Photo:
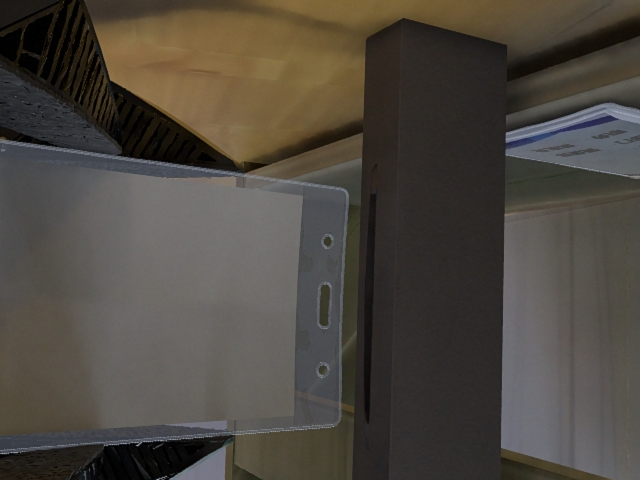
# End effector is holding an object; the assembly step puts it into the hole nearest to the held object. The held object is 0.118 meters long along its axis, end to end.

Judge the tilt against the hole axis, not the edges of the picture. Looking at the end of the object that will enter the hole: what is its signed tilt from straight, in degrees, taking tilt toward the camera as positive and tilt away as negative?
-5.0°
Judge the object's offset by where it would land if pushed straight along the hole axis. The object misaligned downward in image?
Yes
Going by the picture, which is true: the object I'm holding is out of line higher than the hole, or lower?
lower
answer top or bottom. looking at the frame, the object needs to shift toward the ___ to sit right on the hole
top
